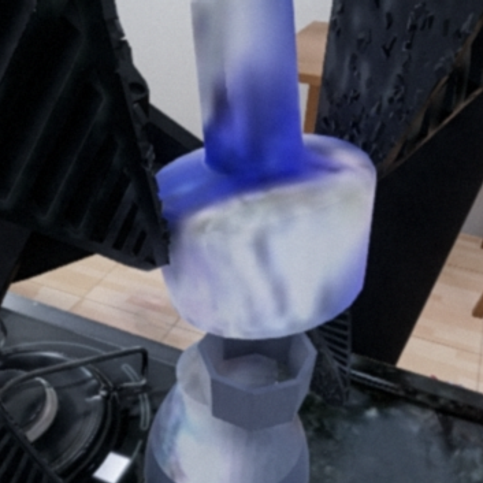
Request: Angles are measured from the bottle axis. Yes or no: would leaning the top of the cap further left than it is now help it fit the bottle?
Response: no
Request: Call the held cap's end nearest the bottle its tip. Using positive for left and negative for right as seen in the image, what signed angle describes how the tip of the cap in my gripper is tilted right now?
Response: -9°
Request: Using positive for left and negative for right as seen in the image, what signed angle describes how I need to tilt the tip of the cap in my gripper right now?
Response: 9°
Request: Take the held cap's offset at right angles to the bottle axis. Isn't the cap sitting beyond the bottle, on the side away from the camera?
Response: No
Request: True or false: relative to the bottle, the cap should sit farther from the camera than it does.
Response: True
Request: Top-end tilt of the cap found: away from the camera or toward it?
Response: The top end is tilted 4° away from the camera.
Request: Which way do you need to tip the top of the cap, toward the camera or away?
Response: toward
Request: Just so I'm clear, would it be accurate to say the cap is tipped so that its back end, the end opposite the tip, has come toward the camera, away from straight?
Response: No
